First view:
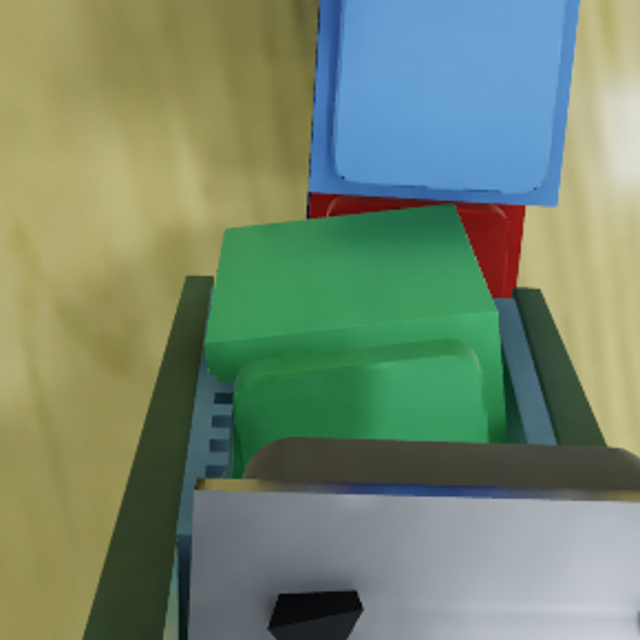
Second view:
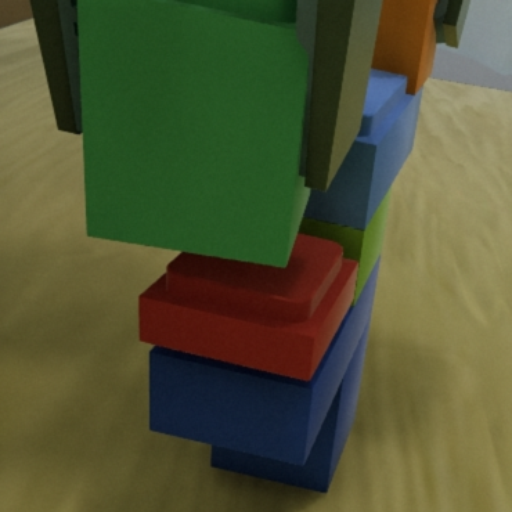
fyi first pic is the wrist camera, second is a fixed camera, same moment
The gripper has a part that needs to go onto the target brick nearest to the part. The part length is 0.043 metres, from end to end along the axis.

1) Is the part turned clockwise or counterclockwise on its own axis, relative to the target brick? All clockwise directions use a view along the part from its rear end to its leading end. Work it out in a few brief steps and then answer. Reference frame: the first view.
Across its leading end, its midline runs from (238, 335) to (463, 310)
Matched to the target brick, that would run from (237, 316) to (463, 329)
So it's rolled about 10° counterclockwise
Answer: Counterclockwise
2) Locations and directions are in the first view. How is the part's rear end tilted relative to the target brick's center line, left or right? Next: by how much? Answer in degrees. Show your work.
Leading end at (351, 322)
30 mm back along its center line: (361, 422)
If it were straight, that would be at (356, 416)
The difference has a component of 4.2 px right
At about 8.48 px/mm, that's 4.2 / 8.48 = 0.5 mm
Its rear end leans asin(0.5 / 30) = 1° that way, so its leading end points left
Answer: Right, 1°
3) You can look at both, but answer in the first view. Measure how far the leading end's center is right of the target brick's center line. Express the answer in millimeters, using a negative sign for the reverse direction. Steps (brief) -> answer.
Leading end at (351, 322), target brick at (413, 294)
Gap along the axis ≈ 7.4 mm
Pushed straight on, it lands at (349, 303)
Its miss has a component of 63.9 px left
Scale that way ≈ 6.81 px/mm
Offset = 63.9 / 6.81 = 9.4 mm
Answer: -9.4
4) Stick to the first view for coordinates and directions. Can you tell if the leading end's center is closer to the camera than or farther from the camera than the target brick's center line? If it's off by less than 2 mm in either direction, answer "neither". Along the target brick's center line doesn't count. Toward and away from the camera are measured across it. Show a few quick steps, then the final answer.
The first view: leading end at (351, 322), target brick at (413, 294)
The second view: leading end at (211, 213), target brick at (261, 255)
Let g be the gap along the axis, d the offset away from the first view's camera, and s the offset to the right in the first view
s ≈ -9.4 mm
In the first view it looks 2.2 mm out along the axis: 0.35 g + 0.93 d + 0.07 s = 2.2
In the second view it looks 7.0 mm out along the axis: 0.89 g - 0.45 d - 0.06 s = 7.0
Solving: g = 7.4 mm, d = 0.3 mm
Answer: neither
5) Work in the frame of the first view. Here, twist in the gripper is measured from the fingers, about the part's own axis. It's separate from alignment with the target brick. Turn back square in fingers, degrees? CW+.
+9°
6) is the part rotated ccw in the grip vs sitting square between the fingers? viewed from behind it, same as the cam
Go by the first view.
yes
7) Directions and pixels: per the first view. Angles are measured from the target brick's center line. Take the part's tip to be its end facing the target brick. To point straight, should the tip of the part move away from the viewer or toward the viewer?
away
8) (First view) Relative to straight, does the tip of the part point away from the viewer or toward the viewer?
toward
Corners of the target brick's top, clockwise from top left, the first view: (327, 199), (514, 212), (495, 386), (314, 374)
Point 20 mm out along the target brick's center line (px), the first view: (423, 347)
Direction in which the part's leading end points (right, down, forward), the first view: [-0.03, -0.26, 0.97]
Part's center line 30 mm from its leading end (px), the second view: (220, 48)
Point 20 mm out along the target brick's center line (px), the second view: (268, 155)
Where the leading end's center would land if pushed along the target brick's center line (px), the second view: (210, 248)
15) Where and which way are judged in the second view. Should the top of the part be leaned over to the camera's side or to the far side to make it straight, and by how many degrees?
To the far side, 2 degrees.
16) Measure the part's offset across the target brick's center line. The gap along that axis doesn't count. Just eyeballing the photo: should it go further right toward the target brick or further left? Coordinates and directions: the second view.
It should go further right.
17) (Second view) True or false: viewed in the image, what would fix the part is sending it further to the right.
True
